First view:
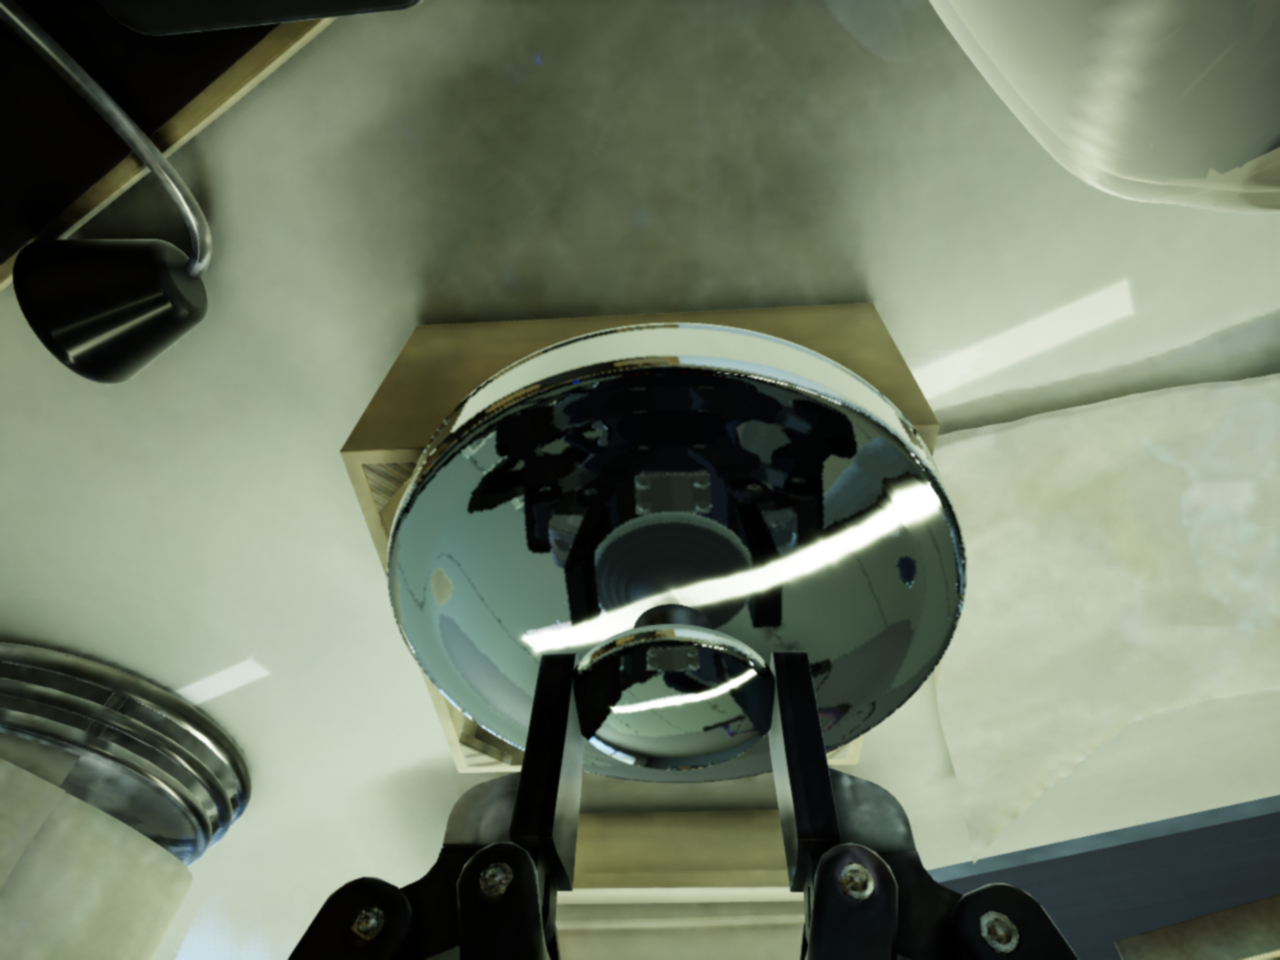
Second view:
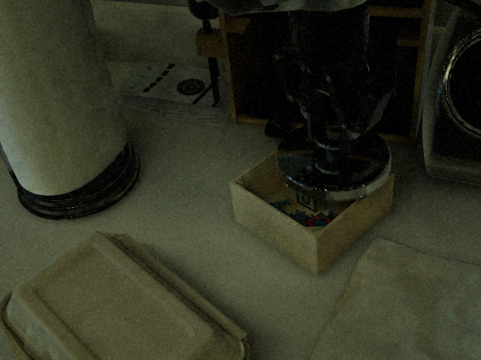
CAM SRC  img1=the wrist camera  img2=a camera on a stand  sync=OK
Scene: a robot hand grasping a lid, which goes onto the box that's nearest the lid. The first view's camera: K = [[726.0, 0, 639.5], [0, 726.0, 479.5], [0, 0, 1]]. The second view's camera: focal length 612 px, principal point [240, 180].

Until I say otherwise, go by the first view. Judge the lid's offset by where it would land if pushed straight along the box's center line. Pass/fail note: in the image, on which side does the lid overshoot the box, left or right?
Right
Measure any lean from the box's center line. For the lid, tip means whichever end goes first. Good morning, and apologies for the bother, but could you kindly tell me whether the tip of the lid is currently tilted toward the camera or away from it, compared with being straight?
Away
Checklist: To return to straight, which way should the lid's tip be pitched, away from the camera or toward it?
The tip should be pitched 3° toward the camera.
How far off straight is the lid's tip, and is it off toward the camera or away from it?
3°, away from the camera
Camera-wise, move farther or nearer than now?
Farther
